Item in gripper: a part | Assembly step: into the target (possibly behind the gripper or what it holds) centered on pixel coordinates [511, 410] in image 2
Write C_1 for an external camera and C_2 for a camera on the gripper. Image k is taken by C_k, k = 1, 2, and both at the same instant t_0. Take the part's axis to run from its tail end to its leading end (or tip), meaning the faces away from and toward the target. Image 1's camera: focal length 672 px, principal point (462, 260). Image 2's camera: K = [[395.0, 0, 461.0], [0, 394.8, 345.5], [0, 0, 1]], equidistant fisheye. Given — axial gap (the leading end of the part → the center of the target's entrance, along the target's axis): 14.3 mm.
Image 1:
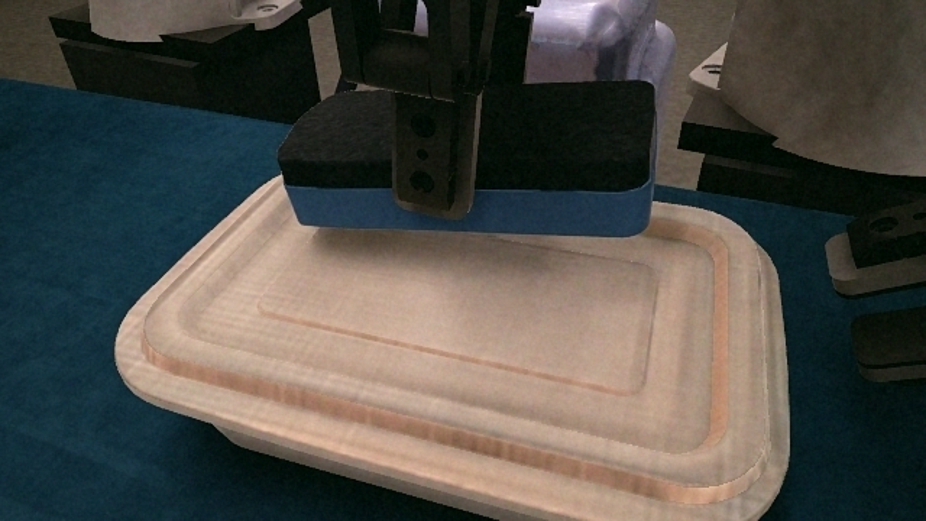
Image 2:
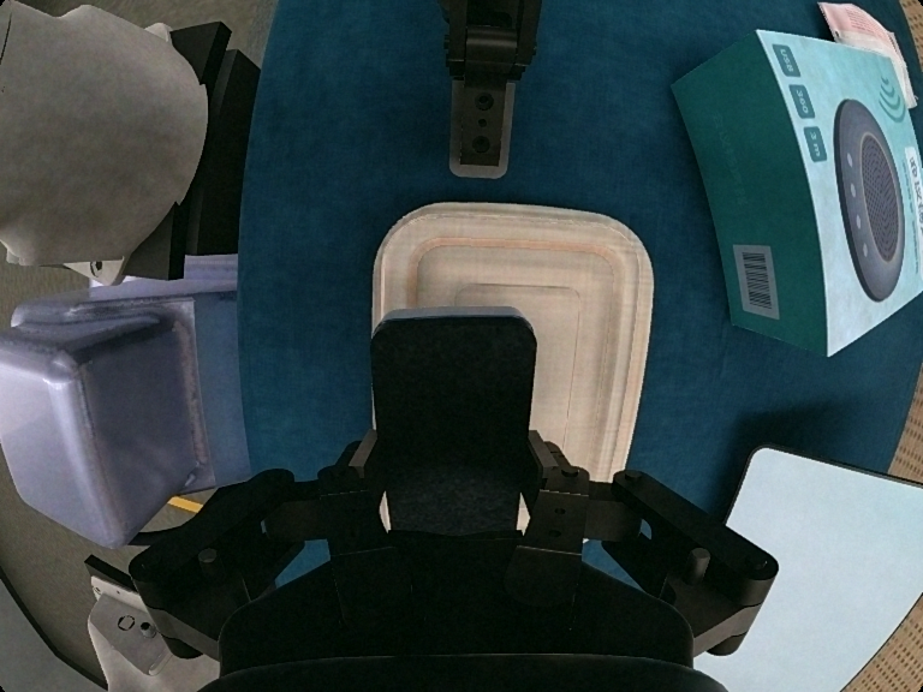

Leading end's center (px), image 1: (469, 187)
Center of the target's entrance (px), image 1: (465, 275)
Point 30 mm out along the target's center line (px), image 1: (462, 190)
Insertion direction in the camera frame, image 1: [0.03, 0.79, 0.61]
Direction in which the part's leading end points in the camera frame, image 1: [0.15, 0.81, 0.57]
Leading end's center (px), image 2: (452, 438)
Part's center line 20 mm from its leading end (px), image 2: (452, 467)
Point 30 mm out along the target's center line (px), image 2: (523, 440)
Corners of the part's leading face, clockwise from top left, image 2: (378, 305), (526, 305), (506, 528), (399, 529)
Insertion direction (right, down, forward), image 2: [-0.03, -0.23, 0.97]
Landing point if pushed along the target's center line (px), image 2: (452, 424)
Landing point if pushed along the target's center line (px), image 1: (469, 223)
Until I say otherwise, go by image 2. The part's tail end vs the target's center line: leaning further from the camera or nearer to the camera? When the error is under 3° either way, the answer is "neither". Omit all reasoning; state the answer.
Further
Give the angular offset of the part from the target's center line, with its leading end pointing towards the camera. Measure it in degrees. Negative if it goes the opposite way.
7.4
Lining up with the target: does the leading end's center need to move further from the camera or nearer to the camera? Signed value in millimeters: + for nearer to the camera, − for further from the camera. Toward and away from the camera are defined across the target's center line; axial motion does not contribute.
0.8
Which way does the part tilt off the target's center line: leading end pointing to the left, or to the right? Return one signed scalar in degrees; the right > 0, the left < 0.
1.6
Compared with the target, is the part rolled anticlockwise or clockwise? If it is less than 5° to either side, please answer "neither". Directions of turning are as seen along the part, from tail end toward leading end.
neither
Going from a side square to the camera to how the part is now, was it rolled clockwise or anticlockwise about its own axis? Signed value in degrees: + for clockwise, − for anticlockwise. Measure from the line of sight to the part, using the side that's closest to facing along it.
0.4
